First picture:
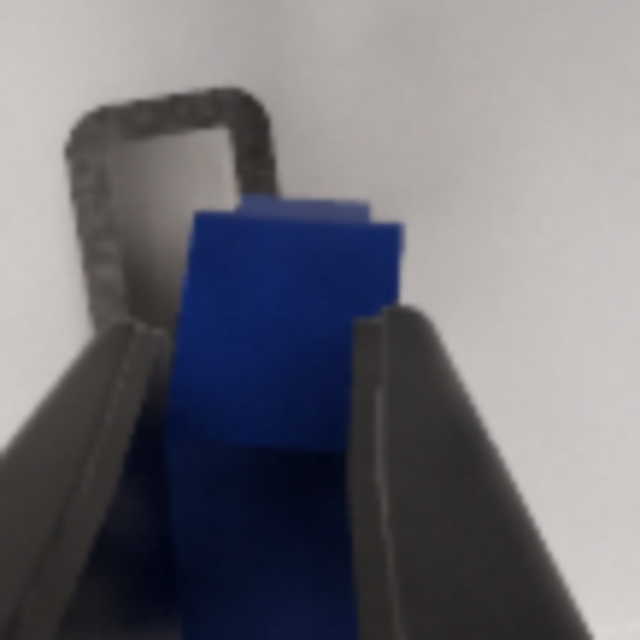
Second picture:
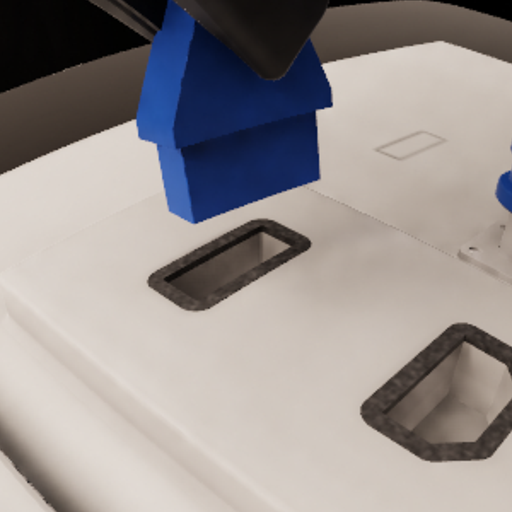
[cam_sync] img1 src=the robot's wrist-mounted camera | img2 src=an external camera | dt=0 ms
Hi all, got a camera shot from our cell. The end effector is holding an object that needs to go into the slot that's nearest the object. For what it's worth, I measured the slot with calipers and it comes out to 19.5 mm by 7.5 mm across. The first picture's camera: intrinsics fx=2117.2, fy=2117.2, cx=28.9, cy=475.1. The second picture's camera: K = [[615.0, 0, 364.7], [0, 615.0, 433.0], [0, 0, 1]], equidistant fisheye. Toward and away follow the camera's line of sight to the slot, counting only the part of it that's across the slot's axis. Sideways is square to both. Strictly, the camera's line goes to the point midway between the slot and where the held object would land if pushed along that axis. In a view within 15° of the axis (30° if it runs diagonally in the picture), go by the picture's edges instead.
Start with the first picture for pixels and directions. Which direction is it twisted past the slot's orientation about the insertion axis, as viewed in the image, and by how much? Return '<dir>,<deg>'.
clockwise,11
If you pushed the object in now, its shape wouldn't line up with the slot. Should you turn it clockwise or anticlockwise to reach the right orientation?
Turn it anticlockwise.
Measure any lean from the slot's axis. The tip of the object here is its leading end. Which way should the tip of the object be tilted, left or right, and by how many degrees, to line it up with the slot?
Left, 10 degrees
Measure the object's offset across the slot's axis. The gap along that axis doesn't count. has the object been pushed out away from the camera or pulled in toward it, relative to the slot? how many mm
pushed out away from the camera, 2 mm
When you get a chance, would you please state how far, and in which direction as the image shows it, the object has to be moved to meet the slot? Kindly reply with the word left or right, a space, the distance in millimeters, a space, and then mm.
left 4 mm
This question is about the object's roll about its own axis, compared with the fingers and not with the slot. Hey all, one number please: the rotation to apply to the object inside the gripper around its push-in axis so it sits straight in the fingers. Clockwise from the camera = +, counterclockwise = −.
-7°
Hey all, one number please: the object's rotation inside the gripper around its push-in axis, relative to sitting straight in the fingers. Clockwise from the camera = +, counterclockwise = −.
7°
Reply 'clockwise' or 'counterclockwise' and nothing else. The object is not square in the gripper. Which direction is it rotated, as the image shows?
clockwise
